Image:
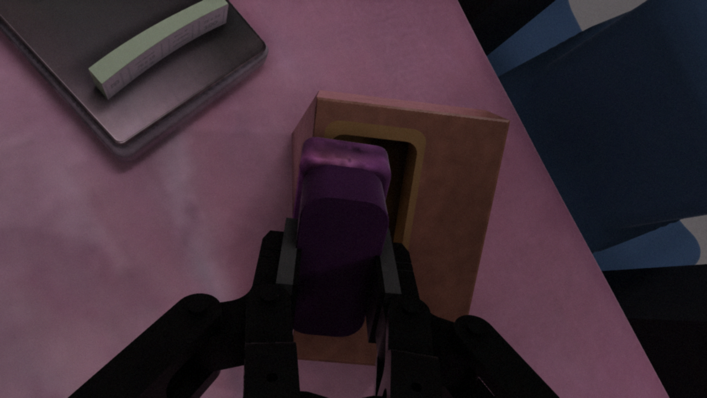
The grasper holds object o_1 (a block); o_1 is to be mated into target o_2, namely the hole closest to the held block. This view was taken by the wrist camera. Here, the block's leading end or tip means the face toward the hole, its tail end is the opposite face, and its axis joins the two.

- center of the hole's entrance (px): (365, 214)
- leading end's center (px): (334, 209)
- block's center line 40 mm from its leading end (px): (336, 273)
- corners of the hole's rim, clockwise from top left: (331, 133), (418, 143), (395, 288), (315, 280)
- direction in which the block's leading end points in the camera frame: [-0.05, -0.52, 0.85]
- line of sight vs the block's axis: 33 deg
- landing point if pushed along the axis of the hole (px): (334, 202)
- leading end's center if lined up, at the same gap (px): (366, 221)
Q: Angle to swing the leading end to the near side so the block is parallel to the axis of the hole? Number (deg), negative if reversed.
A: -14
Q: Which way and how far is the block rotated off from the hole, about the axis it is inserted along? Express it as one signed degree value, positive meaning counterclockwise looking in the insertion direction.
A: -2°
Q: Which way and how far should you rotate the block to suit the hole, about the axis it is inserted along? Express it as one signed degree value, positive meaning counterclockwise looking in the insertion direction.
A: +2°
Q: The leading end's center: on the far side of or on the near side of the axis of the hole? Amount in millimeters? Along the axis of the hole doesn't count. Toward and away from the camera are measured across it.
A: near side, 6.4 mm
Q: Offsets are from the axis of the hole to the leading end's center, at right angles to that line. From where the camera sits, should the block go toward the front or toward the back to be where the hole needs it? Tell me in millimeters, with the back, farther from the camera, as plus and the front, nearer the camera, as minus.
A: +6.4 mm
